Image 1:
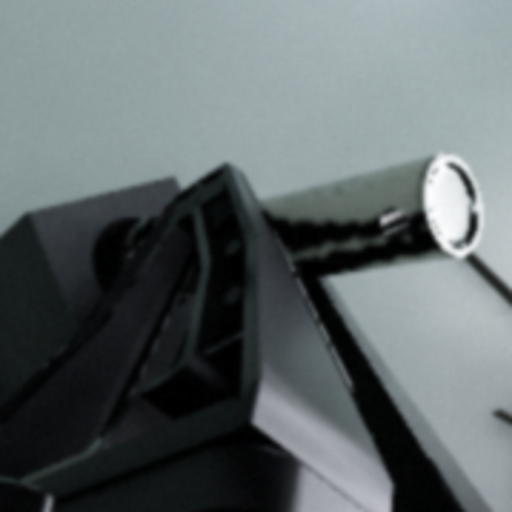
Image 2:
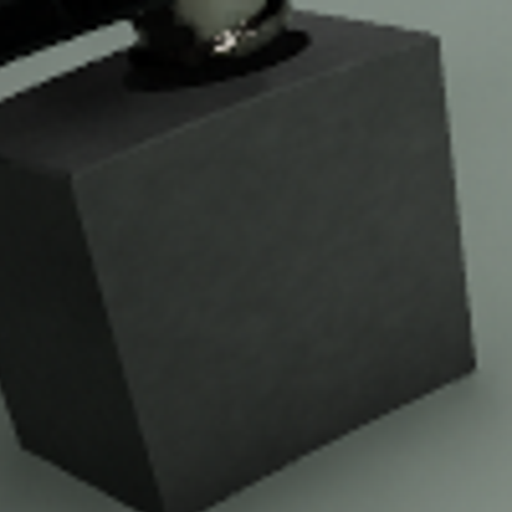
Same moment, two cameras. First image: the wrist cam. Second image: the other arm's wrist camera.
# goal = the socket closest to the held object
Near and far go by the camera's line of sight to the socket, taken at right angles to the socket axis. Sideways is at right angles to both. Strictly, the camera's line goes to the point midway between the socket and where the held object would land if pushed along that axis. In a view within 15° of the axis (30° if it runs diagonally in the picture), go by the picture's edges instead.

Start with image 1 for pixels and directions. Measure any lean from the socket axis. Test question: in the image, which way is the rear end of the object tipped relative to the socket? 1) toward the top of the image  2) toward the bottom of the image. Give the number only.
2
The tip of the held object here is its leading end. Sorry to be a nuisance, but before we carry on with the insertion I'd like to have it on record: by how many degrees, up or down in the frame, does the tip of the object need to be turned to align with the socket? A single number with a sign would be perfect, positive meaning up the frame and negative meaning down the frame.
-12.3°
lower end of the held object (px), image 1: (157, 264)
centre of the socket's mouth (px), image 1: (139, 267)
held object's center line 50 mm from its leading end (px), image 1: (369, 221)
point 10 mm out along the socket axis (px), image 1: (167, 249)
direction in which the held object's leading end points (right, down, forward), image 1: [-0.62, 0.10, 0.78]
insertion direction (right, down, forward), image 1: [-0.54, 0.30, 0.78]
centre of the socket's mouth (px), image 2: (215, 58)
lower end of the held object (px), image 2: (214, 41)
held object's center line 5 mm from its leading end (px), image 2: (198, 7)
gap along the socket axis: 2.8 mm
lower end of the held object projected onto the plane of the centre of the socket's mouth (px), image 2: (218, 62)
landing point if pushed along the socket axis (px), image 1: (149, 268)
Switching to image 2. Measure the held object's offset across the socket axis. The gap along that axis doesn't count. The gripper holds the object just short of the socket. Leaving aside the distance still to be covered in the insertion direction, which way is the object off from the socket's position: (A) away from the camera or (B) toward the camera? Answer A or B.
B
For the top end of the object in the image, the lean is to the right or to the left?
left
